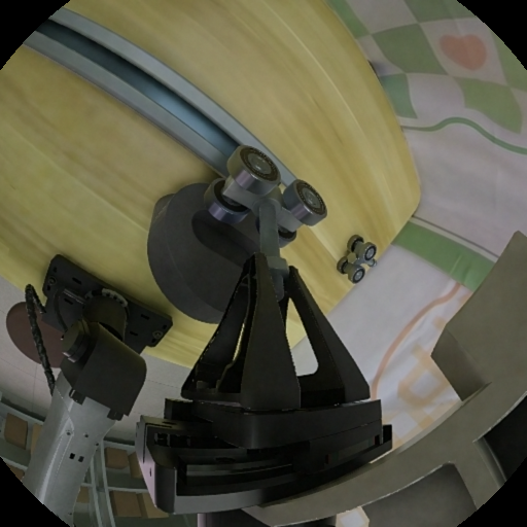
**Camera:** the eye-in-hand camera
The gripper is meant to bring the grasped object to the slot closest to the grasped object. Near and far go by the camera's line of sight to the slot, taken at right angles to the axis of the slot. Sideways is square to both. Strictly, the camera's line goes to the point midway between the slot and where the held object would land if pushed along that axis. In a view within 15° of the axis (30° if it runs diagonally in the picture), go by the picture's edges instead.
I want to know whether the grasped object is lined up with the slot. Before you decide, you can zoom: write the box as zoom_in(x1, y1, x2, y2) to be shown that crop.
zoom_in(150, 140, 320, 310)
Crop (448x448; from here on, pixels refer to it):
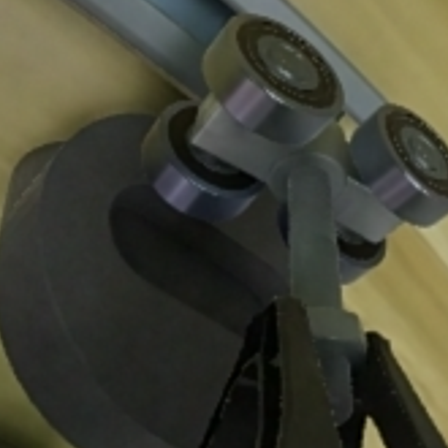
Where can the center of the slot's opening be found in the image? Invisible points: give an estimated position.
(214, 271)
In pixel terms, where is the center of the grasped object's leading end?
(261, 206)
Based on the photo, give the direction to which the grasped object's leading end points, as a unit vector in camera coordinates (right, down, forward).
[-0.59, 0.42, 0.69]
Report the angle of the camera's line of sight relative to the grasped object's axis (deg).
51
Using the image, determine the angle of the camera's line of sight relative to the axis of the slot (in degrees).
51
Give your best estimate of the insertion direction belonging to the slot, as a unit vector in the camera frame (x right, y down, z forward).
[-0.74, 0.37, 0.57]
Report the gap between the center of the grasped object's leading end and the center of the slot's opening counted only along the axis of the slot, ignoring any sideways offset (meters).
0.0271
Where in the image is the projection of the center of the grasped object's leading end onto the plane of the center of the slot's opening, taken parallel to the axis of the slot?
(203, 246)
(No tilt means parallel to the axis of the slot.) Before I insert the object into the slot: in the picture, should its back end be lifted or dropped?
Dropped
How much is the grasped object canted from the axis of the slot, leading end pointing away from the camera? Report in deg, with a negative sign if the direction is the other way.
8
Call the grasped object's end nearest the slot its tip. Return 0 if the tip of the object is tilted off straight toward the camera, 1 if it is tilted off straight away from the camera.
1
